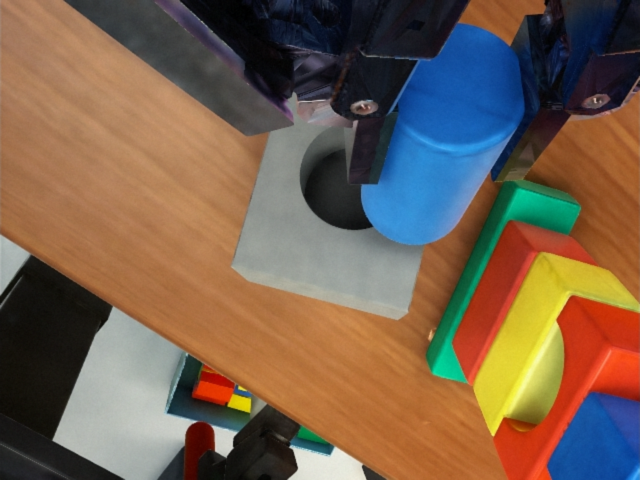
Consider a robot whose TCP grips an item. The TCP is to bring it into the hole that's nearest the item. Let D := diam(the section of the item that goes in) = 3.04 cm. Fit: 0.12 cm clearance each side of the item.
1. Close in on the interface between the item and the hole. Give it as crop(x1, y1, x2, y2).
crop(290, 0, 620, 330)
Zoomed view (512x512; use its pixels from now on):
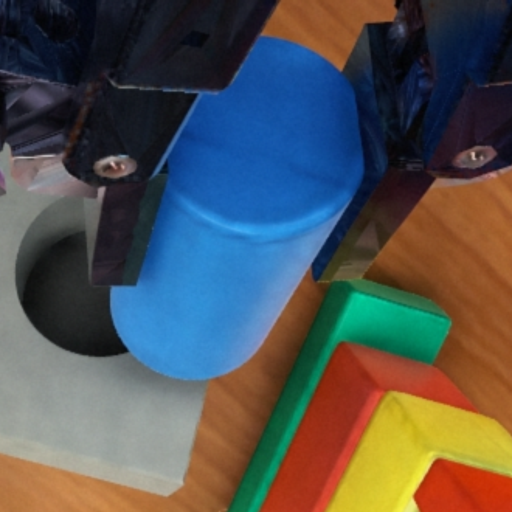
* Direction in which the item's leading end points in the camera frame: [-0.02, 0.30, 0.95]
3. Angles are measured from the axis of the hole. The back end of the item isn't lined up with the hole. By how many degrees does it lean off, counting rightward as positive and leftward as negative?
+3°
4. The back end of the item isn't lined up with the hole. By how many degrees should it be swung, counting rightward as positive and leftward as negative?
-3°
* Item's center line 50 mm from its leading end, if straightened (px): (227, 218)
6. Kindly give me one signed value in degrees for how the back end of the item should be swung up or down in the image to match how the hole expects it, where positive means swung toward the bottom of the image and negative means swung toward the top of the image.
+8°
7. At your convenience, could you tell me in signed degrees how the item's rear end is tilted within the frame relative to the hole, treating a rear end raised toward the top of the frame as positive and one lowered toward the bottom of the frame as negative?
+8°
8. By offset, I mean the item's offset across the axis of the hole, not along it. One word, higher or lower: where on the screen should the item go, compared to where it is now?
higher
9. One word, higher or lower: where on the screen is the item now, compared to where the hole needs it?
lower
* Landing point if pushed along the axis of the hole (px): (188, 307)
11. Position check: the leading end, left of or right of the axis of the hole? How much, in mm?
Right, 16.3 mm
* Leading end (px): (190, 303)
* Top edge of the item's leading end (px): (187, 227)
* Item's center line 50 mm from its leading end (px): (244, 172)
